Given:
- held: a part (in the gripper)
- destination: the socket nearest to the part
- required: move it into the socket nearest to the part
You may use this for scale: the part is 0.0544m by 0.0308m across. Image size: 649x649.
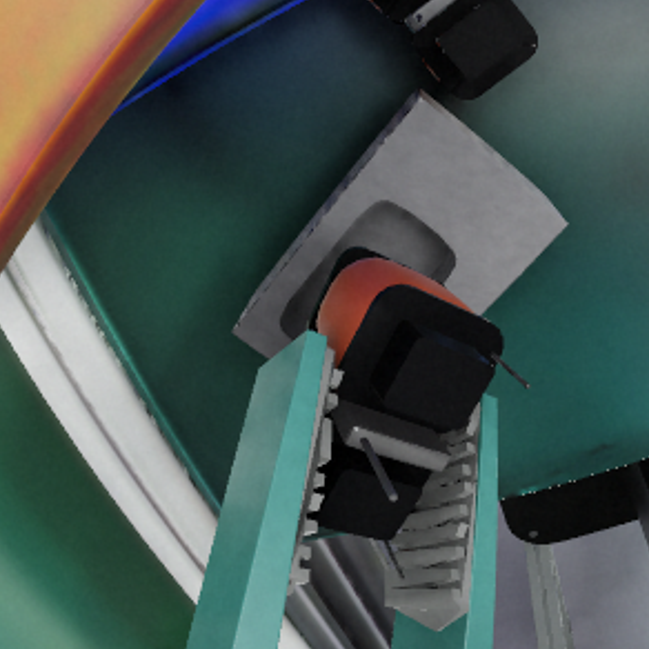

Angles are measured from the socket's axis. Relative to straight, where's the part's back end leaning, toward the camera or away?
It's leaning toward the camera.
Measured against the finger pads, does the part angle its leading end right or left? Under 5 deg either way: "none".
none
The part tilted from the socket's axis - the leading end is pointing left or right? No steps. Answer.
Left
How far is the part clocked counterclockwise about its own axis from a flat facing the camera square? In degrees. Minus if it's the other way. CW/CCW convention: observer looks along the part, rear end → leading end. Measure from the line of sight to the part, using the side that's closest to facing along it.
35
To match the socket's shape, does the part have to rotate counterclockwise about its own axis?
No
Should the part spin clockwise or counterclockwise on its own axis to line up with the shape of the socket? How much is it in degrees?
Clockwise, 10 deg
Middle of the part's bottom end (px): x=351, y=363
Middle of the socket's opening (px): x=364, y=293
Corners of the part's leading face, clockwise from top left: x=347, y=238, x=453, y=287, x=354, y=467, x=250, y=436
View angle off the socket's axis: 24 deg
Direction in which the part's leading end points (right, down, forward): [-0.21, -0.34, 0.92]
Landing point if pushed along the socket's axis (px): x=364, y=292
